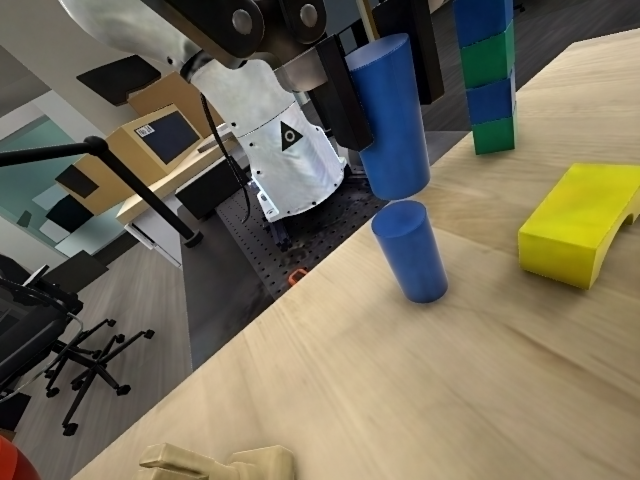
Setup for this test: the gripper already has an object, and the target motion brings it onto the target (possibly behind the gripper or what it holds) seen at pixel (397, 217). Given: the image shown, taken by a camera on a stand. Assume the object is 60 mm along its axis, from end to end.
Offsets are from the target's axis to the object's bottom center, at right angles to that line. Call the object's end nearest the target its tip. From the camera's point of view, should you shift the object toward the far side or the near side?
The near side
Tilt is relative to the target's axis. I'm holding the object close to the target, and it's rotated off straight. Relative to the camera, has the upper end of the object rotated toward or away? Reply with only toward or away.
toward
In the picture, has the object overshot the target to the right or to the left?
It has overshot to the right.
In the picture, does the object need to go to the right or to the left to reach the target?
It needs to go to the left.
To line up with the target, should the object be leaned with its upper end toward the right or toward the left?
Its upper end should be leaned toward the left.
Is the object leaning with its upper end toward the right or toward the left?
Its upper end is leaning toward the right.
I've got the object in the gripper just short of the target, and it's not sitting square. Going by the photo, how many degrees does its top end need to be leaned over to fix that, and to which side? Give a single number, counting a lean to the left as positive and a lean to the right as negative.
4°
